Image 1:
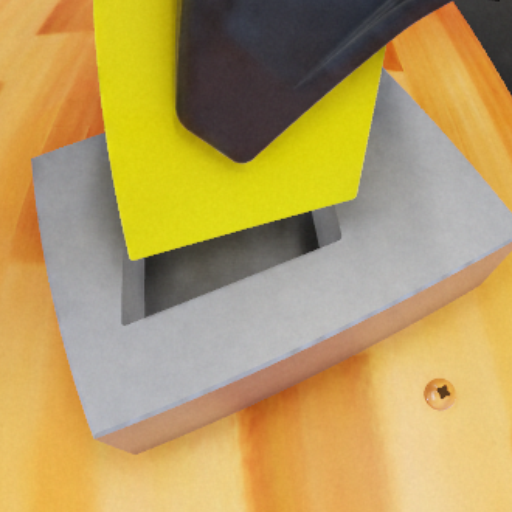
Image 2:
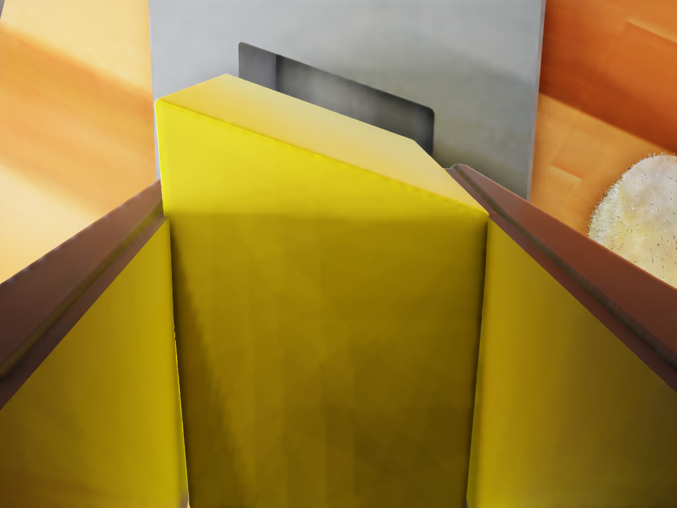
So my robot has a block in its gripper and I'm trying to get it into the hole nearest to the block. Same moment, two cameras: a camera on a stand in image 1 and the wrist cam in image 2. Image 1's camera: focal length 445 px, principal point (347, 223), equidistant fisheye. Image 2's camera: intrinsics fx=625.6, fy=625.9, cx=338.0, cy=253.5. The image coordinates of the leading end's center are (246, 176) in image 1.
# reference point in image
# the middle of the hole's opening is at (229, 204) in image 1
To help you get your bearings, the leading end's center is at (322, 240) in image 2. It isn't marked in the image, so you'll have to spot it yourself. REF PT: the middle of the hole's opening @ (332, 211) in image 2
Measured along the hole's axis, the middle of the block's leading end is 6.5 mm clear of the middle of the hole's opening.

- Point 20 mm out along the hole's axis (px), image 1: (227, 126)
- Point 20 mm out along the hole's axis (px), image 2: (297, 232)
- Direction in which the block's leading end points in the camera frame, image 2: [-0.04, -0.32, 0.95]
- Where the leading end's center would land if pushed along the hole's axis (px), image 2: (332, 232)
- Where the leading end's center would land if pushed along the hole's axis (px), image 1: (246, 198)
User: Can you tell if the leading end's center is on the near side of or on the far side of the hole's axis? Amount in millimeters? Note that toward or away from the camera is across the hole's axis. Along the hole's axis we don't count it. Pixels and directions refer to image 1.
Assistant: Far side, 1.3 mm
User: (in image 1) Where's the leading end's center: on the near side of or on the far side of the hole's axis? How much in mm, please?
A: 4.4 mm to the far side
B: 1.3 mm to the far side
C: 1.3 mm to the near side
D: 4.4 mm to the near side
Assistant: B
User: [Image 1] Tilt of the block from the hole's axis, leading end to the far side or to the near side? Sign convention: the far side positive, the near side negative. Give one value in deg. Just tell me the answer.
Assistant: -16
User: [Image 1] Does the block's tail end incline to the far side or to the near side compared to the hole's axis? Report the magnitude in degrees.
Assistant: Far side, 16°
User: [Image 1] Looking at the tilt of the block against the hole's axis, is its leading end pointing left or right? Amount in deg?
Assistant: Left, 1°
